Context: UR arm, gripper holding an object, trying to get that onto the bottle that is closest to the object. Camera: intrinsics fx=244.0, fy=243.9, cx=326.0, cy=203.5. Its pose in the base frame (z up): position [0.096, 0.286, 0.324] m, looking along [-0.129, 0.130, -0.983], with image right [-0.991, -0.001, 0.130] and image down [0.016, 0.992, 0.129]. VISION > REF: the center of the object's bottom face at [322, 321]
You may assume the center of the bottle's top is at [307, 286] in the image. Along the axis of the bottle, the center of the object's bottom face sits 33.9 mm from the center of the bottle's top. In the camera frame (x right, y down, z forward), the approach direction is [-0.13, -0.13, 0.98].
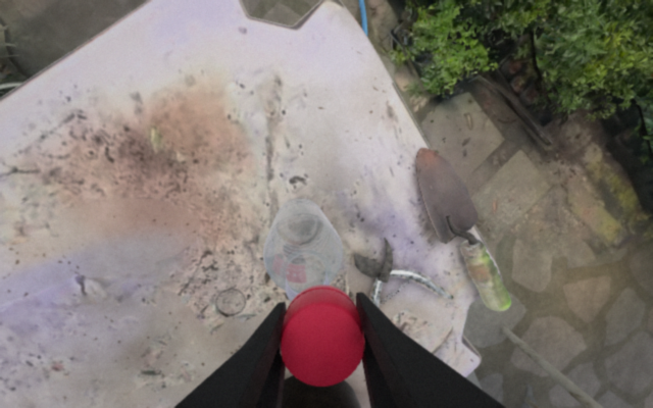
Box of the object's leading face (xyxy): [285, 284, 359, 357]
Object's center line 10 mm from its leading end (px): [322, 334]
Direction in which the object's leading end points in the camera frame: [-0.02, -0.02, 1.00]
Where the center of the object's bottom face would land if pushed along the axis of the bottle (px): [315, 285]
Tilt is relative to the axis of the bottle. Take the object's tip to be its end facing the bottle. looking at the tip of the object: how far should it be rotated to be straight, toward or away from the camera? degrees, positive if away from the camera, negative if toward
-7.1°
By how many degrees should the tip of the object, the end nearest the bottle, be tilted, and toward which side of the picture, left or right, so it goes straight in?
5.5° to the left
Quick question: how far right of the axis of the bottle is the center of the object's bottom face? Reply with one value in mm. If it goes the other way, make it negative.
4
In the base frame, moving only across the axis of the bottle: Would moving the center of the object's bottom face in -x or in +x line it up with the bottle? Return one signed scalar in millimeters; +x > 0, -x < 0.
4
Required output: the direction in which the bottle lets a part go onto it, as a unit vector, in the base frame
[0.00, 0.00, -1.00]
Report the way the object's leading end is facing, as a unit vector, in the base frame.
[-0.11, 0.11, -0.99]
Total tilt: 8.9°
